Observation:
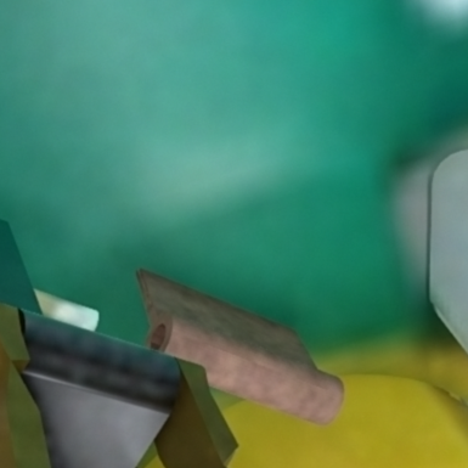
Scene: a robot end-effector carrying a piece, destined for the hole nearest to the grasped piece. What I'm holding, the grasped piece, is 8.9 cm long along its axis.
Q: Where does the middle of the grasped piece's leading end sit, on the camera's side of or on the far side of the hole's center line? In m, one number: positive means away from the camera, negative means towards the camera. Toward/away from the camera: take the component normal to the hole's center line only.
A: +0.003

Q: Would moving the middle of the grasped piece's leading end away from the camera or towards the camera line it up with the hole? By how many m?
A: towards, 0.003 m
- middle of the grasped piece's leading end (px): x=92, y=323
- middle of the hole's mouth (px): x=158, y=337
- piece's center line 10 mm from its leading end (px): x=49, y=308
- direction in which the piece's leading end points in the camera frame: [0.85, 0.33, 0.41]
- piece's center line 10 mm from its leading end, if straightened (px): x=49, y=307
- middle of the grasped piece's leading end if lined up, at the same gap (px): x=100, y=315
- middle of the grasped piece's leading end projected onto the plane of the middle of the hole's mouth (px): x=150, y=344
